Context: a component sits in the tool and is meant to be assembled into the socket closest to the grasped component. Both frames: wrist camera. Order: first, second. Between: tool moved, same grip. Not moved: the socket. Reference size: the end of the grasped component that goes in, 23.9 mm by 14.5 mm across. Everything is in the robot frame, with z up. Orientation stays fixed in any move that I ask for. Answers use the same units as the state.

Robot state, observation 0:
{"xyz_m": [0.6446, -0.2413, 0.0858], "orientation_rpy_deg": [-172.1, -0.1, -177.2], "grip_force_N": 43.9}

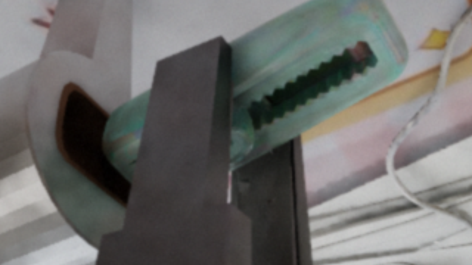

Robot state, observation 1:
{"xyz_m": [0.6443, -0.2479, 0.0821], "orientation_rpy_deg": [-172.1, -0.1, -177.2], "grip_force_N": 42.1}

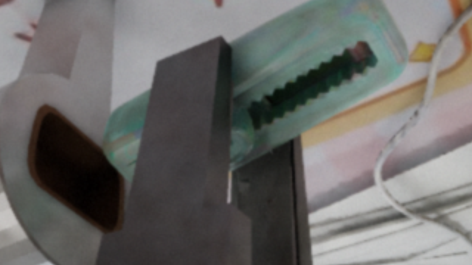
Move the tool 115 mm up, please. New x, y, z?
[0.6443, -0.2479, 0.1971]
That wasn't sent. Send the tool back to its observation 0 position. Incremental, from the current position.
[0.0003, 0.0066, 0.0037]
